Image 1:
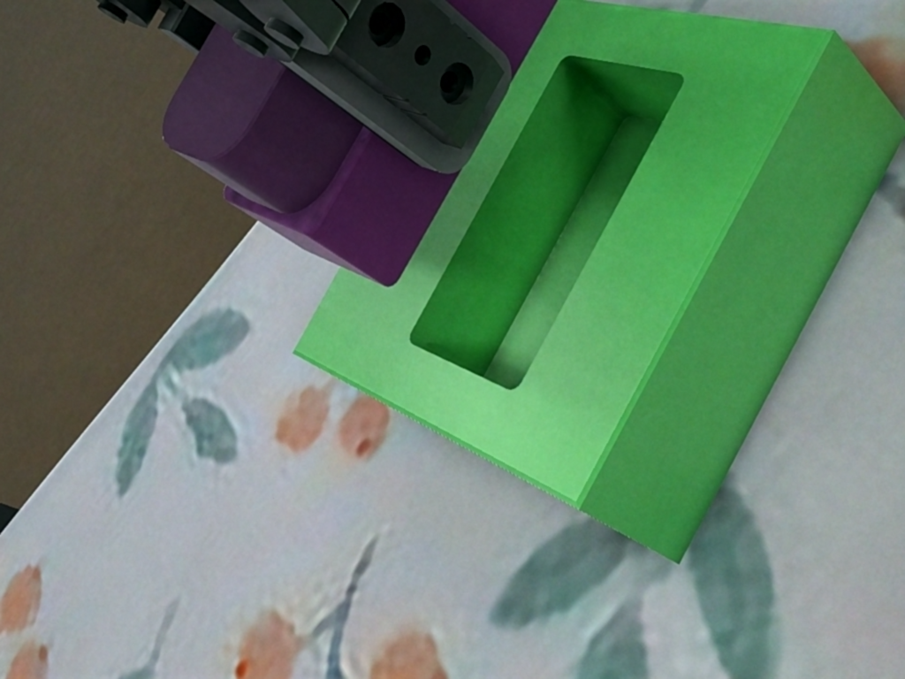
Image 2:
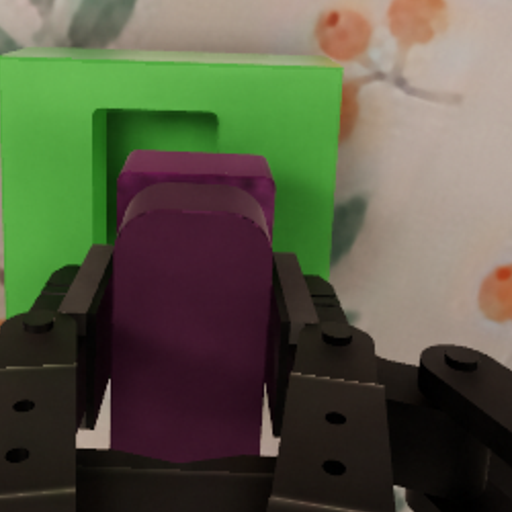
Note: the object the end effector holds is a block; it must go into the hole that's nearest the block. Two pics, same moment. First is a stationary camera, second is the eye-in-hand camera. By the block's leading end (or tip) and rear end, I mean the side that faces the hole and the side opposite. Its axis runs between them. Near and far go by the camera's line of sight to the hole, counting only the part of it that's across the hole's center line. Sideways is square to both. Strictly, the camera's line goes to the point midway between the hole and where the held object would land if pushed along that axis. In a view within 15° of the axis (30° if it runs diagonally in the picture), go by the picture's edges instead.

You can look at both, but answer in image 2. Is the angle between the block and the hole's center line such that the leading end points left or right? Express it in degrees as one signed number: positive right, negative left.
-1
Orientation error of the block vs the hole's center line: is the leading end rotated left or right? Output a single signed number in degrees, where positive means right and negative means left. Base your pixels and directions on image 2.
-1
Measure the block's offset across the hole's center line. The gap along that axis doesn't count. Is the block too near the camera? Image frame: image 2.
No
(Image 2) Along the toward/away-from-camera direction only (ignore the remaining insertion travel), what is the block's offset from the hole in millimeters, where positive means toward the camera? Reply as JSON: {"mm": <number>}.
{"mm": -2.7}
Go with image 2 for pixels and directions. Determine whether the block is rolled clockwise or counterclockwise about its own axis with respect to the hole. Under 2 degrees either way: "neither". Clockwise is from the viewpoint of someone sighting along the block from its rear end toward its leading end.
neither
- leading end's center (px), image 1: x=431, y=115
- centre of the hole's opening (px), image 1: x=541, y=213
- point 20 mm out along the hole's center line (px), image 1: x=474, y=160
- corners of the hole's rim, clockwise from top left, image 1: x=563, y=54, x=688, y=74, x=515, y=393, x=405, y=341
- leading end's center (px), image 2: x=192, y=283
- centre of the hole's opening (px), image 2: x=153, y=229
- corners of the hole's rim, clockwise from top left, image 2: x=92, y=107, x=218, y=111, x=211, y=342, x=93, y=338
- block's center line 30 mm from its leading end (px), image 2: x=189, y=348
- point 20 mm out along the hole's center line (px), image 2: x=145, y=256
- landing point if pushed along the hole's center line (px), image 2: x=196, y=246
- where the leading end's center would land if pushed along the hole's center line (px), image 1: x=512, y=180
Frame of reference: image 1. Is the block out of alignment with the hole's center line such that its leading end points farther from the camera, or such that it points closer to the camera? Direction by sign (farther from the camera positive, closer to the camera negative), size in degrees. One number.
-1
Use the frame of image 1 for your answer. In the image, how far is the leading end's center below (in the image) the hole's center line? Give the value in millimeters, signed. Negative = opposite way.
-1.5
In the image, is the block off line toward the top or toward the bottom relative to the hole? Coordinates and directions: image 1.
Toward the top
